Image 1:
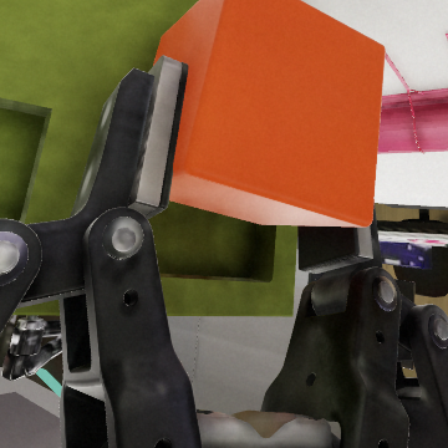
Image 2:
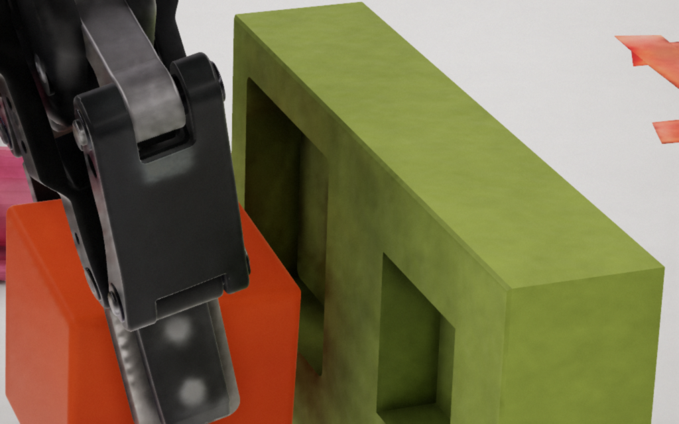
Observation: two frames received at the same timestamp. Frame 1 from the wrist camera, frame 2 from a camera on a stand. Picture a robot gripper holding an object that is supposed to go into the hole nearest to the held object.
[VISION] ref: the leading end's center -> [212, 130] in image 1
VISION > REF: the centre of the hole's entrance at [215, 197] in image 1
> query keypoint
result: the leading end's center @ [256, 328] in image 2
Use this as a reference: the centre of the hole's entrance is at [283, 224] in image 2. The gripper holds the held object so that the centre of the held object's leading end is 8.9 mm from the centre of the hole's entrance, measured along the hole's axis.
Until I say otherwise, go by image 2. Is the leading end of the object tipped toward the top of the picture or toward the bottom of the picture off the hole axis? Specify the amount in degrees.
1° up

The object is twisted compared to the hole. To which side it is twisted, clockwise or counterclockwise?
Clockwise

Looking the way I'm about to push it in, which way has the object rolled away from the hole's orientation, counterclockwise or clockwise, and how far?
Clockwise, 6°.

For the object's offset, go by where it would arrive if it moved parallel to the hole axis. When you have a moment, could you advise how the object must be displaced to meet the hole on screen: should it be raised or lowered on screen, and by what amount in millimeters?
Raised, 21.7 mm

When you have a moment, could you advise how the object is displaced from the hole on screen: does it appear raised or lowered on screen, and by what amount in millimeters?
Lowered, 21.7 mm

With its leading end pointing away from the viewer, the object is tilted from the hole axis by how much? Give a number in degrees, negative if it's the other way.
0
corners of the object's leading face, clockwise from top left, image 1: [160, 34], [285, 87], [262, 225], [115, 187]
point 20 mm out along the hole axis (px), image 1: [246, 195]
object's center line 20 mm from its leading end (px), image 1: [243, 119]
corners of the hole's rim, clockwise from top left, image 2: [247, 74], [329, 159], [321, 379], [242, 282]
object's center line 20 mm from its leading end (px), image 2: [169, 341]
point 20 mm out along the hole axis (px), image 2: [196, 235]
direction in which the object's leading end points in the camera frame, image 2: [0.93, -0.13, 0.35]
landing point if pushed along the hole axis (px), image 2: [295, 322]
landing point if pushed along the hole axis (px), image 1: [200, 134]
